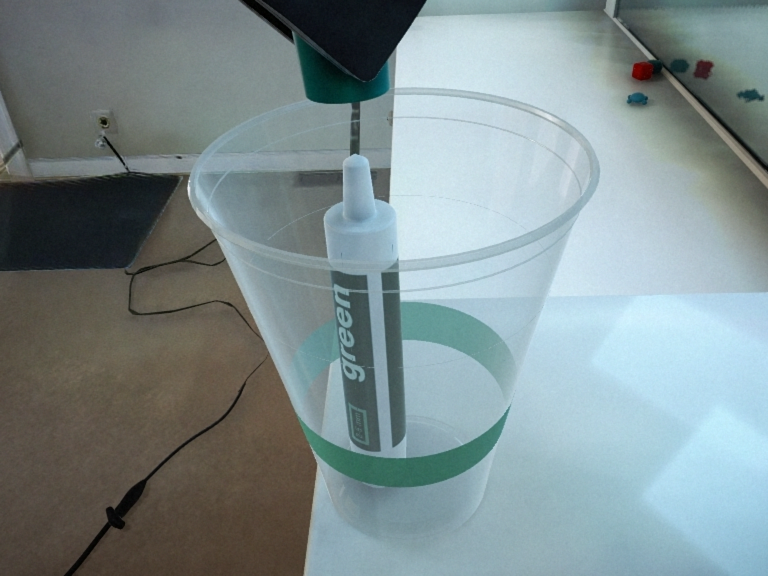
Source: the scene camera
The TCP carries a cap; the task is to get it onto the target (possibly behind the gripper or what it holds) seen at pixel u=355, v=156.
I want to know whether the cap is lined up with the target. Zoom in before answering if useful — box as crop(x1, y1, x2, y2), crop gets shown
crop(240, 40, 450, 250)
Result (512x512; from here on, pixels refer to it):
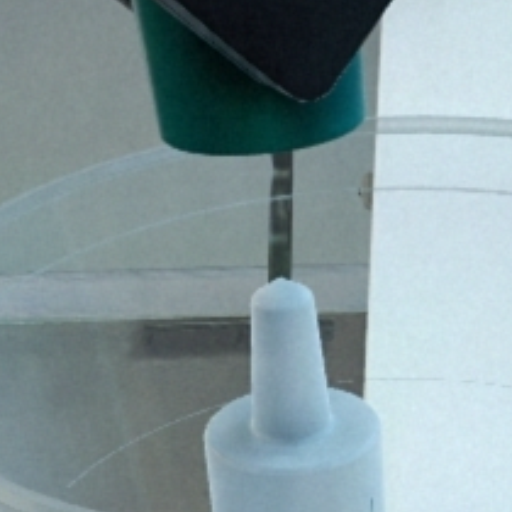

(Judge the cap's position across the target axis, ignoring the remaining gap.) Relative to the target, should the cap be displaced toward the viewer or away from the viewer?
Away from the viewer

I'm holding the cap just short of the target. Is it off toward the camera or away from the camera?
It's off toward the camera.
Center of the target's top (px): (280, 283)
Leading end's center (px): (263, 129)

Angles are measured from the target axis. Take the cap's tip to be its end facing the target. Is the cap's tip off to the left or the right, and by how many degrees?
The right, 3°

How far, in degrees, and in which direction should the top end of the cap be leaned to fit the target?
3° to the right
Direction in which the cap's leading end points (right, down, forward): [0.11, 0.84, 0.53]
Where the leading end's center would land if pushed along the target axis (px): (278, 319)

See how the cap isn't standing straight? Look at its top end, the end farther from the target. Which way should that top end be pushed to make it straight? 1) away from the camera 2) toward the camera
2

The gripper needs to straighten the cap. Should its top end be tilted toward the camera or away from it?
toward
